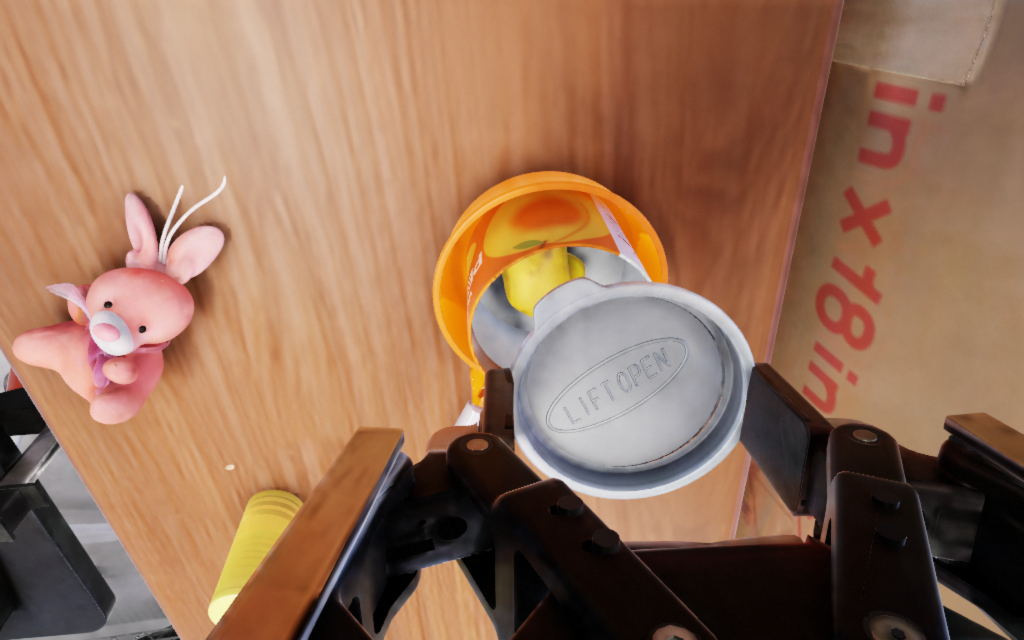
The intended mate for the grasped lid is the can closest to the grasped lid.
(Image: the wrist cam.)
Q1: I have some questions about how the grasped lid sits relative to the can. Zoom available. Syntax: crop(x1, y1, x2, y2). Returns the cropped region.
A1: crop(410, 140, 840, 570)
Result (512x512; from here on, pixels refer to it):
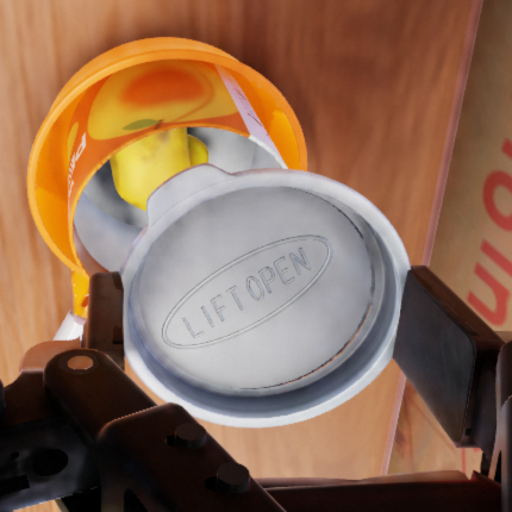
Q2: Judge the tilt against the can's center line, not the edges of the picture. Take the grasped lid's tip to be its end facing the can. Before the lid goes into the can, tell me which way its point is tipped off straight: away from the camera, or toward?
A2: Away
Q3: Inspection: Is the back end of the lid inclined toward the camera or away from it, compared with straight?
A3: The back end is inclined 9° toward the camera.
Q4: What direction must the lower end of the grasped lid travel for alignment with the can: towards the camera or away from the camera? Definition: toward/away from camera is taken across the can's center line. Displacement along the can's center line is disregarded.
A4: Away
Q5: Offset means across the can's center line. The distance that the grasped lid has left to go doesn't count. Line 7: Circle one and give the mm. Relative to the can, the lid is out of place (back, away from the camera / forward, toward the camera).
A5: Forward, toward the camera, 0.7 mm
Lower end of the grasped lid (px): [255, 290]
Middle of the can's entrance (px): [185, 227]
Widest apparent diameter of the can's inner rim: 224 px
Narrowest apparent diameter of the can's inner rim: 183 px
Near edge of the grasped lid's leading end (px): [220, 176]
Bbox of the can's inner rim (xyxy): [75, 127, 295, 314]
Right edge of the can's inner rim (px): [294, 193]
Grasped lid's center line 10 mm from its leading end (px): [263, 312]
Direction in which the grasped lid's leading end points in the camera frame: [-0.01, -0.40, 0.92]
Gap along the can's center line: 34.8 mm
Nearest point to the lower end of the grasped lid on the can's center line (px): [206, 307]
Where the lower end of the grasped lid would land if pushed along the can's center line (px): [225, 212]
